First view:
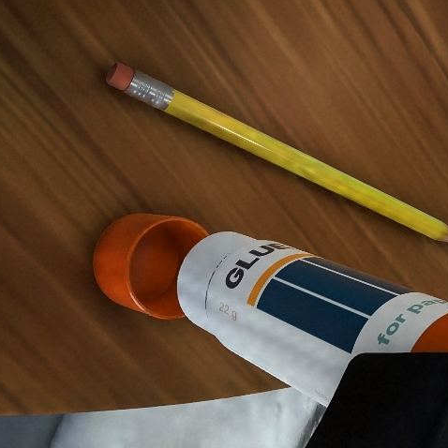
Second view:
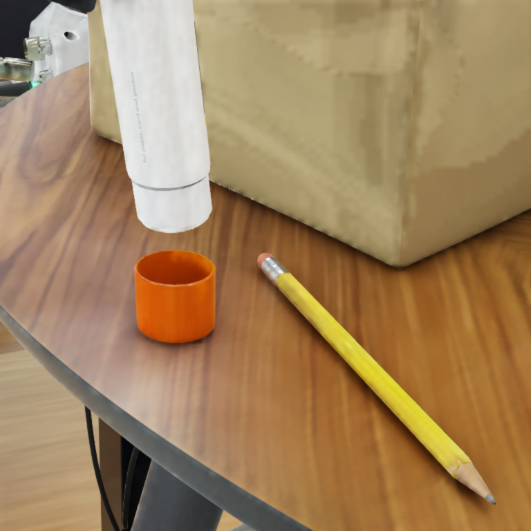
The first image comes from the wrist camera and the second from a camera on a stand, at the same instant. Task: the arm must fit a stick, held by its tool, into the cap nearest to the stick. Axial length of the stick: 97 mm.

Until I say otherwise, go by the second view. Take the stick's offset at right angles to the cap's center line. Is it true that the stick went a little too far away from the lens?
No

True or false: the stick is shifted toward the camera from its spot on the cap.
True

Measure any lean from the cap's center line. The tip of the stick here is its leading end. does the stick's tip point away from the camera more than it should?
yes

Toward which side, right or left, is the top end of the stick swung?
left

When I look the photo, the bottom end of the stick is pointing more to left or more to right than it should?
right
